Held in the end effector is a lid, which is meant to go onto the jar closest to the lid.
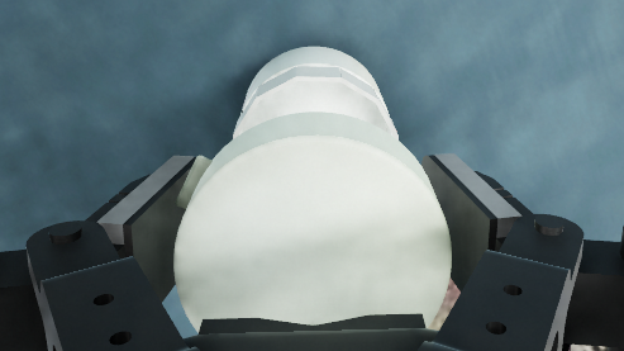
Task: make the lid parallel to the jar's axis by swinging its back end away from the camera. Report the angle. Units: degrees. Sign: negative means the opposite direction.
0
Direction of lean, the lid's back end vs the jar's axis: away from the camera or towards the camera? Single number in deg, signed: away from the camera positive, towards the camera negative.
0
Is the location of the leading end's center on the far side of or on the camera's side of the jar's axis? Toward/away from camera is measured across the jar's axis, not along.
Camera's side
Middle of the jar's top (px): (316,156)
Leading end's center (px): (315,228)
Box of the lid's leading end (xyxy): [189, 110, 437, 336]
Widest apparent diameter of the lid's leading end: 249 px
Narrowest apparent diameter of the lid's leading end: 224 px
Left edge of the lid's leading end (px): (189,236)
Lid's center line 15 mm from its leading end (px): (315,266)
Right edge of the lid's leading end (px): (437,221)
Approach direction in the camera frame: [-0.10, -0.26, 0.96]
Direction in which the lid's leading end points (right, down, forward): [-0.07, -0.25, 0.96]
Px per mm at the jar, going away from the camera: 3.0
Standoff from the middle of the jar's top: 58 mm
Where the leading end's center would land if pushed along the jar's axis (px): (311,136)
